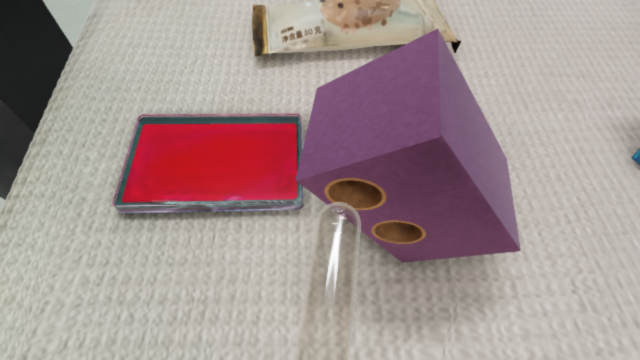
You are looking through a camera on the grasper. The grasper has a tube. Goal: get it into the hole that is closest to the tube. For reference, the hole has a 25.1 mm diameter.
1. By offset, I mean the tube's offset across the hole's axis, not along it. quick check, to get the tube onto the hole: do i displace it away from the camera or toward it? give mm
toward the camera, 2 mm

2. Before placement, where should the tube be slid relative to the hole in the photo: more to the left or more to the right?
It should be slid more to the right.

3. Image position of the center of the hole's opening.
[355, 195]

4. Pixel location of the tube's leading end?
[341, 205]

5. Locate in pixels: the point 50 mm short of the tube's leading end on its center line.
[327, 317]

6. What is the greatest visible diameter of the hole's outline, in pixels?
54 px

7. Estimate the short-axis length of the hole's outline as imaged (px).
27 px

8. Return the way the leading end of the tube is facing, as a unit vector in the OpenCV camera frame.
[0.14, -0.83, 0.54]

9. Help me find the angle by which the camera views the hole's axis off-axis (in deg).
59.6°

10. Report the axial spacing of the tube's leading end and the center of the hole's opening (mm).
5 mm

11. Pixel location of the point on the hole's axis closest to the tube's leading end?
[353, 205]

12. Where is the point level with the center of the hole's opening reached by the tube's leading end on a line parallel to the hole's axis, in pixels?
[342, 195]
